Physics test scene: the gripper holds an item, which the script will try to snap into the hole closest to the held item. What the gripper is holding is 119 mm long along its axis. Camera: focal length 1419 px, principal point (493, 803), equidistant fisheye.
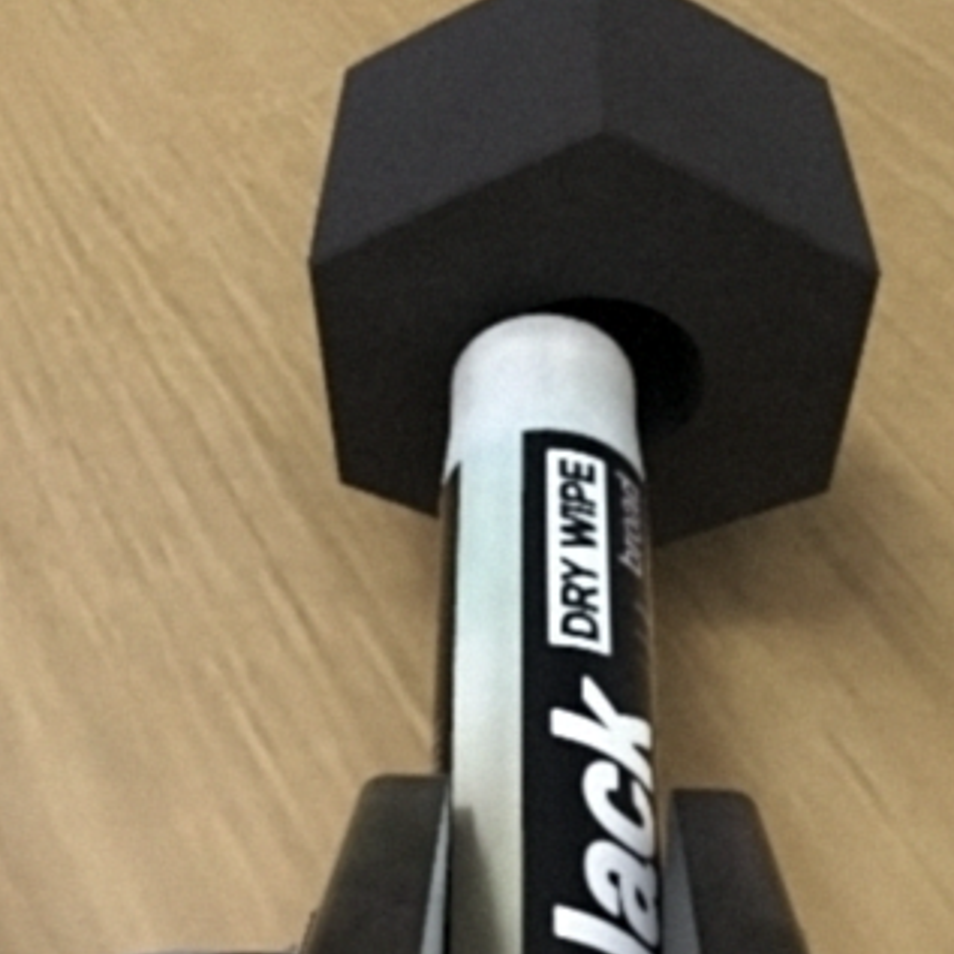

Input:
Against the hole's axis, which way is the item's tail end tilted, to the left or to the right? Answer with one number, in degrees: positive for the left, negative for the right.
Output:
-1
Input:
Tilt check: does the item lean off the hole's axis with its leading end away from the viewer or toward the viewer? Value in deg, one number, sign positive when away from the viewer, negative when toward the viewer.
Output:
5
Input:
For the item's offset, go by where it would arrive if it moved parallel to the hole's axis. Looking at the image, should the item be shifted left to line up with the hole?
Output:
No
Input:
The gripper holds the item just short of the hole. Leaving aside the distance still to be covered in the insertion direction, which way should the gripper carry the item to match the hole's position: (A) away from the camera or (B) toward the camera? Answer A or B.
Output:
A
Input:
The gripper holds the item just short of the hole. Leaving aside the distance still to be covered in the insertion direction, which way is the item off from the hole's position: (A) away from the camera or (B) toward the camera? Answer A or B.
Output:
B
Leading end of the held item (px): (543, 384)
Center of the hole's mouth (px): (591, 383)
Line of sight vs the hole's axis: 43 deg
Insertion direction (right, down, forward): [0.02, -0.87, 0.50]
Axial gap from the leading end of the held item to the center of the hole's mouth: 2 mm
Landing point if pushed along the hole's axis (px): (543, 371)
